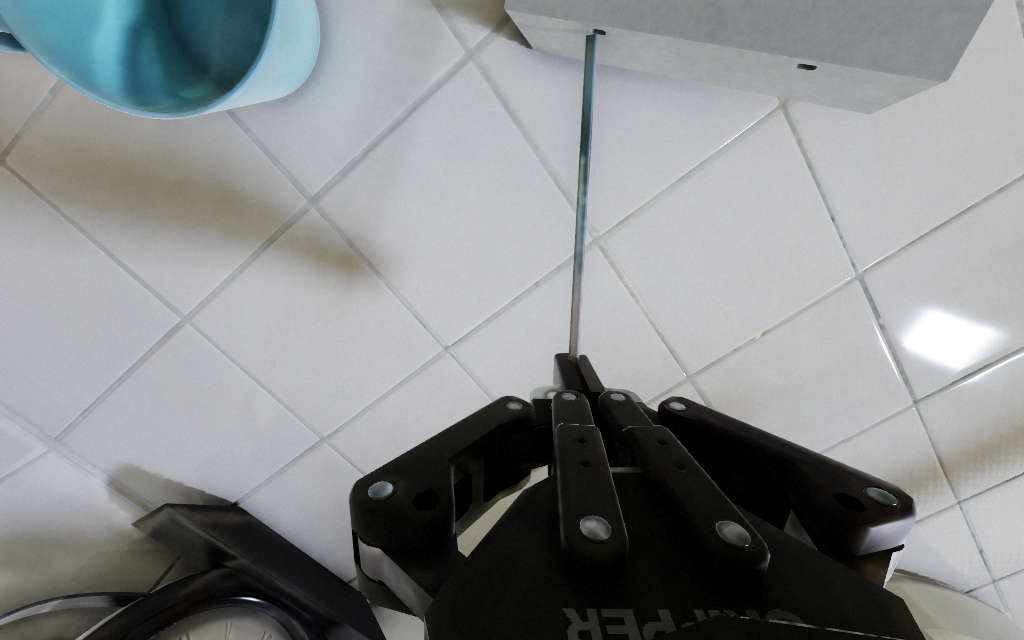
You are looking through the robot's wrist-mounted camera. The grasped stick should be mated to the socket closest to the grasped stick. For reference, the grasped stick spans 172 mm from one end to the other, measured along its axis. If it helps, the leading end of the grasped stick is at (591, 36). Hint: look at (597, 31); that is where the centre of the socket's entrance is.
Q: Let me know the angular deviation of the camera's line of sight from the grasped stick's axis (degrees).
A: 60.6 degrees

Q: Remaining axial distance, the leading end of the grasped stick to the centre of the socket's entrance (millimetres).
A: 1.3 mm

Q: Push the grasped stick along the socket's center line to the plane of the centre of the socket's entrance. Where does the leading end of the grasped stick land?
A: (592, 32)

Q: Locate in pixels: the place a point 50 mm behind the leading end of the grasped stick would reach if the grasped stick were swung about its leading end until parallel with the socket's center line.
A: (554, 173)

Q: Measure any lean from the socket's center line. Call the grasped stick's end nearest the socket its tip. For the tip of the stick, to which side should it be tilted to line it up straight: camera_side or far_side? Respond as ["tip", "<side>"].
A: ["tip", "camera_side"]

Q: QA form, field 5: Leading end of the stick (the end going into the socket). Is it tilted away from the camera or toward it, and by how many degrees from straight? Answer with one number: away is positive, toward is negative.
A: 13.1°

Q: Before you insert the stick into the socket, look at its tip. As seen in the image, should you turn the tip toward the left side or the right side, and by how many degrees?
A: The right side, 13.3 degrees

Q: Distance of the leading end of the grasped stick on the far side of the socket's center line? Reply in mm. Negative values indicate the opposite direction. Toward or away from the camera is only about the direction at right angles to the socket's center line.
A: 2.0

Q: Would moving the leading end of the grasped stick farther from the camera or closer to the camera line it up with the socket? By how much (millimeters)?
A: Closer, 2.0 mm
